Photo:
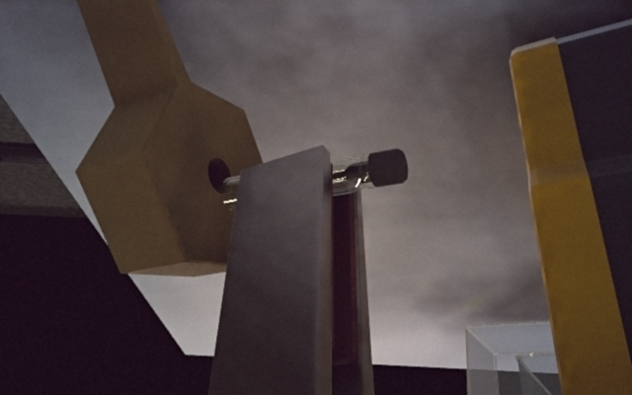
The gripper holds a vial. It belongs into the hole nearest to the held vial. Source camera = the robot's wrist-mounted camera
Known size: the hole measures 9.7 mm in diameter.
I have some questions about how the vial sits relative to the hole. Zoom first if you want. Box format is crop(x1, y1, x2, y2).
crop(180, 120, 300, 240)
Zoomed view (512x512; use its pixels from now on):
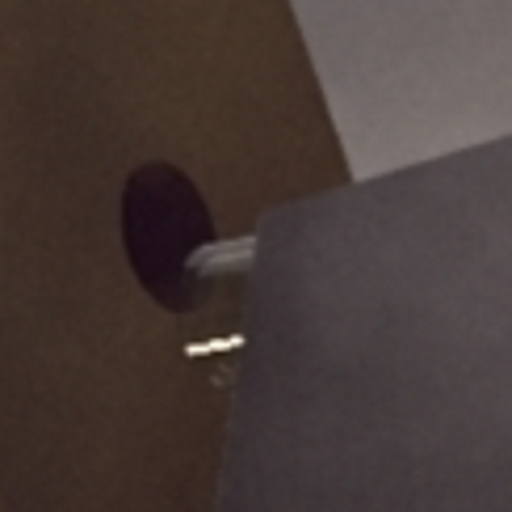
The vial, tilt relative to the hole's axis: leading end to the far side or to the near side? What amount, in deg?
far side, 1.8°
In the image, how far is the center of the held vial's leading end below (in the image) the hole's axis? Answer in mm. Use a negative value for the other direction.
5.4
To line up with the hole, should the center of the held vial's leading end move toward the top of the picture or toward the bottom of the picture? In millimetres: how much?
up, 5.4 mm
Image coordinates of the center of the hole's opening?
(170, 236)
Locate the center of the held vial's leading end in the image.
(214, 317)
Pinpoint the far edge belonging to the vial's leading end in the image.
(255, 306)
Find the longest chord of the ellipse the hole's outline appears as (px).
159 px
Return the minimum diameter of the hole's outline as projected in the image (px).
92 px
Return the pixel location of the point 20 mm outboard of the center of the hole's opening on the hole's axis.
(445, 165)
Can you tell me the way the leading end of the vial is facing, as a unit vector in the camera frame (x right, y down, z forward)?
[-0.88, 0.13, 0.46]
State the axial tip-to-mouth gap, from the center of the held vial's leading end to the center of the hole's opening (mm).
2.1 mm
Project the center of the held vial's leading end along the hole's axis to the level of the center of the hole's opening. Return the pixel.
(186, 323)
